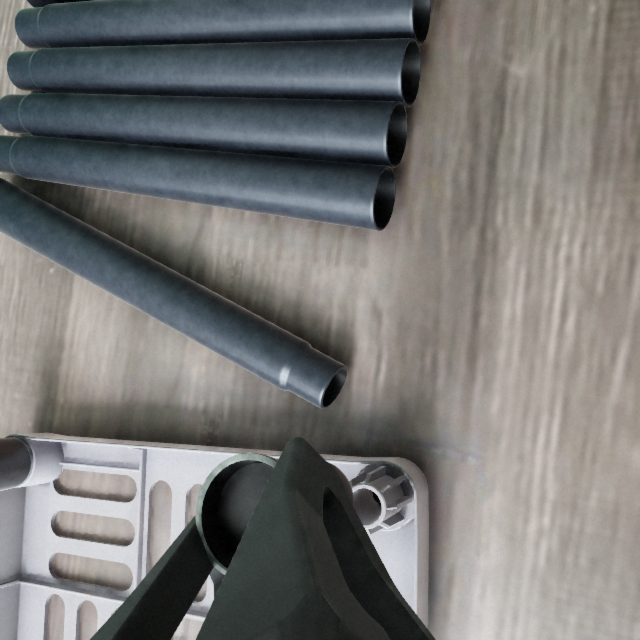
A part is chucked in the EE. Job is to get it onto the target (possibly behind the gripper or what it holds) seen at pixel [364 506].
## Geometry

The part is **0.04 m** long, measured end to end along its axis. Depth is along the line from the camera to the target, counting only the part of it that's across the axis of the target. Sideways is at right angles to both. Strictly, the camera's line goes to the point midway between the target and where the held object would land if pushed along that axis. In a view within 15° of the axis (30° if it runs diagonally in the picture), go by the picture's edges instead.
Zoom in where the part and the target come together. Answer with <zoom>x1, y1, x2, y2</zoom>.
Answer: <zoom>170, 370, 420, 620</zoom>
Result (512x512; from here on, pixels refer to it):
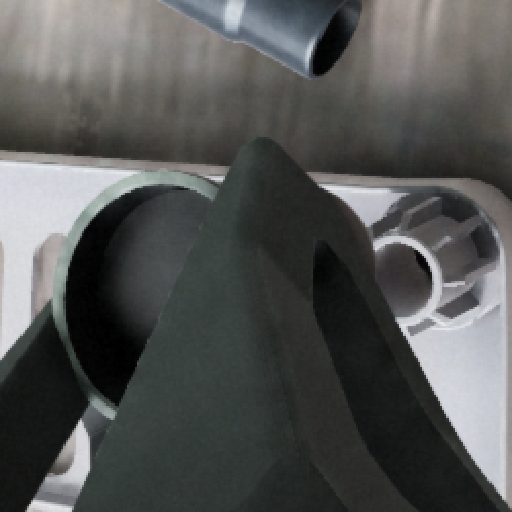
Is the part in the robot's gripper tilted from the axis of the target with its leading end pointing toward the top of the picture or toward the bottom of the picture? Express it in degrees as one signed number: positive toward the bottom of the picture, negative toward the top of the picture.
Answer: +5
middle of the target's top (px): (397, 279)
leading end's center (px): (302, 267)
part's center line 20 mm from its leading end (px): (239, 282)
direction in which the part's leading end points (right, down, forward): [0.38, 0.18, 0.91]
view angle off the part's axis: 23°
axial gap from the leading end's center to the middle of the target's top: 29.5 mm
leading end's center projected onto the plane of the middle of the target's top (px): (374, 233)
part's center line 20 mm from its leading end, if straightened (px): (240, 297)
